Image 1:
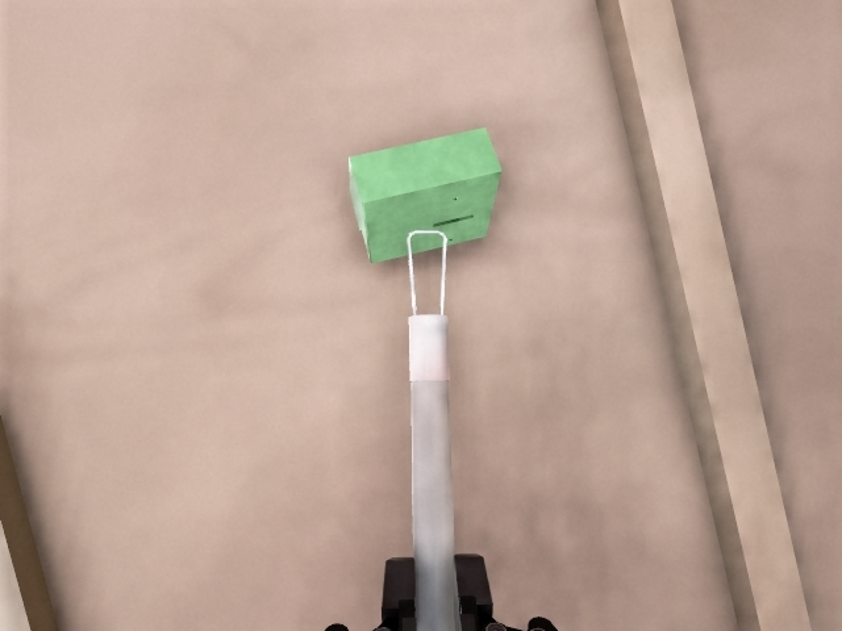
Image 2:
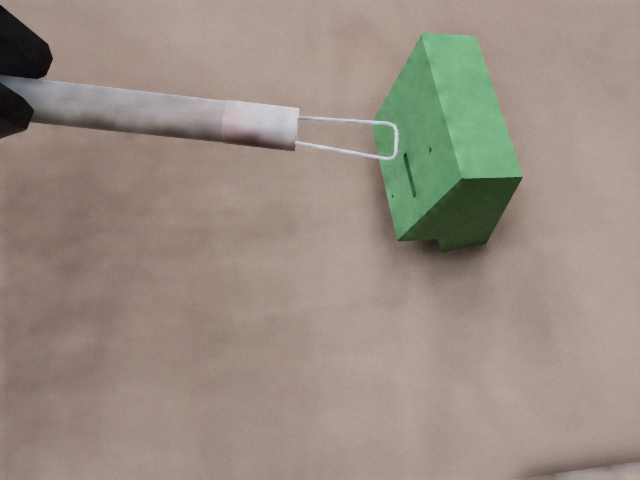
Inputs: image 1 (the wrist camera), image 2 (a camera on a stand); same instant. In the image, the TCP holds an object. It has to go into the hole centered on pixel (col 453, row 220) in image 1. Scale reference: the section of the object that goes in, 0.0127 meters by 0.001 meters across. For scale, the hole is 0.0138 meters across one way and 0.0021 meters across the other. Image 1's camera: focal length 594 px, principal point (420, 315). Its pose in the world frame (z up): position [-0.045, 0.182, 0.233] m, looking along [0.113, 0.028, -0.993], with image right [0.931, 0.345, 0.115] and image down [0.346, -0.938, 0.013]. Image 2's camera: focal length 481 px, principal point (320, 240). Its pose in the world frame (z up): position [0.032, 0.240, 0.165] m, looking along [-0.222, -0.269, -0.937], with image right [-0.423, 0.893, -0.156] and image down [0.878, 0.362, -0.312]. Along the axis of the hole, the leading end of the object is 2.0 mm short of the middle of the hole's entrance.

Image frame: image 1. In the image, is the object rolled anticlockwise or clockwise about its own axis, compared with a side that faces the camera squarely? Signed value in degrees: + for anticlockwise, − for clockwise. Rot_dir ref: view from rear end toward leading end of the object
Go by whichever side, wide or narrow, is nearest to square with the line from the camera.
-4

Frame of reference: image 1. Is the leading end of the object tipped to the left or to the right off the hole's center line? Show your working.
Leading end at (426, 230)
50 mm back along its center line: (430, 386)
If it were straight, that would be at (472, 376)
The difference has a component of 44.8 px to the left
At about 3.36 px/mm, that's 44.8 / 3.36 = 13.3 mm
Its rear end leans asin(13.3 / 50) = 15° that way, so its leading end points to the right
Answer: right

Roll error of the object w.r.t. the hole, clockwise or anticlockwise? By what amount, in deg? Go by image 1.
1° clockwise

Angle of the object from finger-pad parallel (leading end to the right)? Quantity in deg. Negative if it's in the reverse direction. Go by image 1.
0

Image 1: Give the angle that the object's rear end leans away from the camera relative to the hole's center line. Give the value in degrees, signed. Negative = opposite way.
+7

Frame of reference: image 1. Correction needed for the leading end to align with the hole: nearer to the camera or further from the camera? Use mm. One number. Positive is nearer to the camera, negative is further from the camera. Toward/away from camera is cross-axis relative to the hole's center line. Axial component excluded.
-3.6

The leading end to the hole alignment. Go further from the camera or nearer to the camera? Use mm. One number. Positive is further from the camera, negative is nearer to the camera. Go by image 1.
+3.6

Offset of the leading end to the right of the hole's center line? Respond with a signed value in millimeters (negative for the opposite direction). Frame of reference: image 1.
-9.1

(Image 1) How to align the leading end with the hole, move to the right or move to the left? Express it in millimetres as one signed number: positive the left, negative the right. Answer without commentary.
-9.1
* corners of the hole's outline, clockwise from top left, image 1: (432, 224), (473, 214), (473, 217), (432, 227)
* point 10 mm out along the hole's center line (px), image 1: (462, 247)
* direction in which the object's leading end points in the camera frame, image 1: [-0.02, -0.98, 0.20]
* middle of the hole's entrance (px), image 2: (409, 175)
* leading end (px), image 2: (398, 142)
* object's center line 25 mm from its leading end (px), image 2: (309, 132)
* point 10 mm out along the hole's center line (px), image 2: (376, 175)
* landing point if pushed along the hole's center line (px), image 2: (404, 142)
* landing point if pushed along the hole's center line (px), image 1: (424, 224)

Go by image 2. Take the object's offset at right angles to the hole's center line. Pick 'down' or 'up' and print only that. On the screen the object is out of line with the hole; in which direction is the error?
up
